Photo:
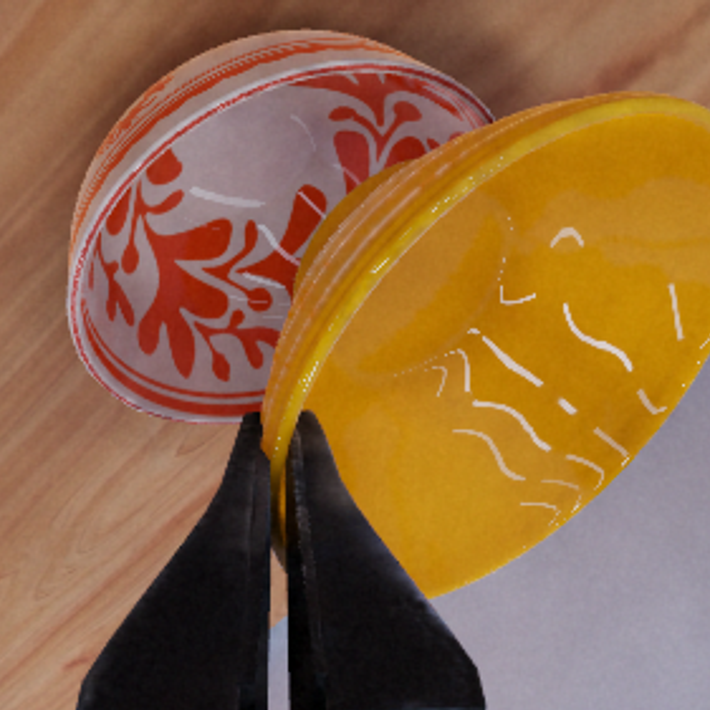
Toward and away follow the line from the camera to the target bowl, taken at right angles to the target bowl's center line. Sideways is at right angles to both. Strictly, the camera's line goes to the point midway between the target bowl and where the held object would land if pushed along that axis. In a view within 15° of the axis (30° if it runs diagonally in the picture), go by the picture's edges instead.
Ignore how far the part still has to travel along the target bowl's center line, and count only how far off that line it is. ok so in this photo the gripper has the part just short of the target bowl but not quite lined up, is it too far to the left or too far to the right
too far to the right
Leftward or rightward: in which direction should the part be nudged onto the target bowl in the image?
Leftward
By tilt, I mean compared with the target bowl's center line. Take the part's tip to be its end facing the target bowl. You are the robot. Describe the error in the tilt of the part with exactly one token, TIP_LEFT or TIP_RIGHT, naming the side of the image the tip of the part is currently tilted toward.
TIP_LEFT
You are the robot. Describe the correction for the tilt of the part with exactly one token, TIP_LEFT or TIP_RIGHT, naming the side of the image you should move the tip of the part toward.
TIP_RIGHT
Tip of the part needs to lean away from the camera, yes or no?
No
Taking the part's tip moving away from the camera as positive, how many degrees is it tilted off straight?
2°
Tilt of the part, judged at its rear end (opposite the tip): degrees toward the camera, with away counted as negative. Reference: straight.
2°
